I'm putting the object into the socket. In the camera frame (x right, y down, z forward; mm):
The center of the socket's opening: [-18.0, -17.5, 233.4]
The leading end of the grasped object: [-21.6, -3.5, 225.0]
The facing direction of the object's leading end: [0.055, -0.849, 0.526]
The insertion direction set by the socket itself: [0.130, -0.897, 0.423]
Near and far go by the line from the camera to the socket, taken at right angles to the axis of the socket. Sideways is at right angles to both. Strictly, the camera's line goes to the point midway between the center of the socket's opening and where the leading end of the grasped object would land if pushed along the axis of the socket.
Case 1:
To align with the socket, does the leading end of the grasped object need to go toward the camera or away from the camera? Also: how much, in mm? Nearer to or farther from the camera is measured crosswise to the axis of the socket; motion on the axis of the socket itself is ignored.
away, 1.4 mm
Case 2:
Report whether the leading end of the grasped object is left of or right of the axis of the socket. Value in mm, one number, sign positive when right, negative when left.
-1.8
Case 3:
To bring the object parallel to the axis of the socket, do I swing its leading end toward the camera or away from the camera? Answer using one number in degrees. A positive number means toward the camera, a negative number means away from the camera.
7
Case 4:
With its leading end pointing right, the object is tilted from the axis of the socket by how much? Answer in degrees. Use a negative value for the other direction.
-3
